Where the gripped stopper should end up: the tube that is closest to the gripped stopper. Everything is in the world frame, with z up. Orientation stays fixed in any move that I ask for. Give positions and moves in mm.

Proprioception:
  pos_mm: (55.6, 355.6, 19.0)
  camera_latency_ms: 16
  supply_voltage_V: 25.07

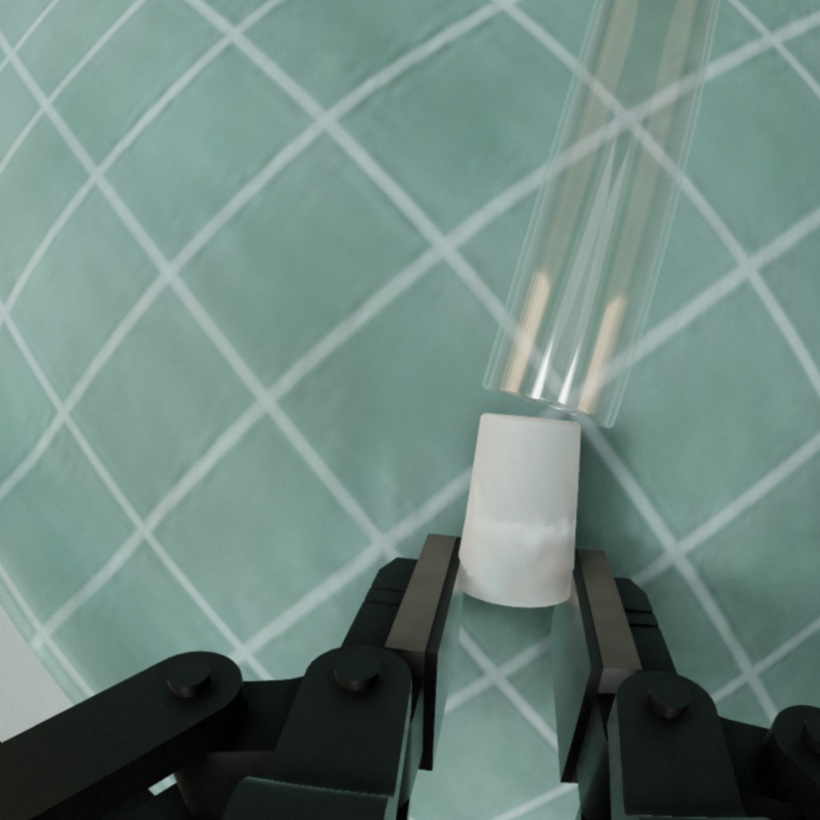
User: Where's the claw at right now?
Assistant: (55.6, 355.6, 19.0)

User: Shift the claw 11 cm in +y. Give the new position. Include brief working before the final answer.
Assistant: Now at (55.6, 355.6, 19.0)
Move by (0.0, 110.0, 0.0)
x: 55.6 + 0.0 = 55.6
y: 355.6 + 110.0 = 465.6
z: 19.0 + 0.0 = 19.0
Answer: (55.6, 465.6, 19.0)

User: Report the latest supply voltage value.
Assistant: 25.07 V
